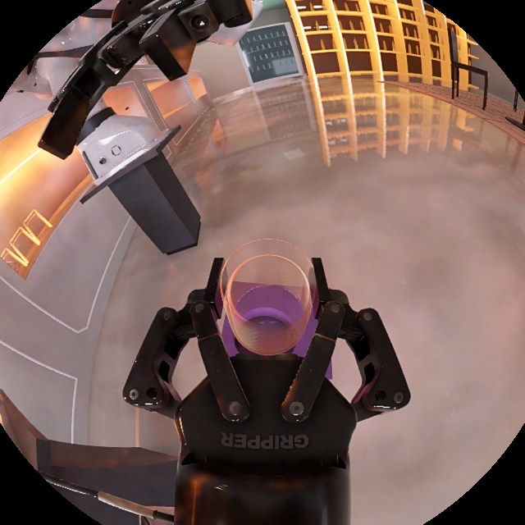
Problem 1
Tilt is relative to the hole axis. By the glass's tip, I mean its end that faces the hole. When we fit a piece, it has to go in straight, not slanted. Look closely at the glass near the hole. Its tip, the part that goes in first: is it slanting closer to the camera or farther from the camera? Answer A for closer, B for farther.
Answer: B
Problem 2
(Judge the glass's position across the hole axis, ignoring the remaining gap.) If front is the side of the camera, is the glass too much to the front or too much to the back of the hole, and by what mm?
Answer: Too much to the front, 3.5 mm.
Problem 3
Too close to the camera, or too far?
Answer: Too close.
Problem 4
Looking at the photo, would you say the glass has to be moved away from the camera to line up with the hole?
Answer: Yes
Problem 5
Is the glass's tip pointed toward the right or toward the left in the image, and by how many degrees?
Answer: Toward the right, 2°
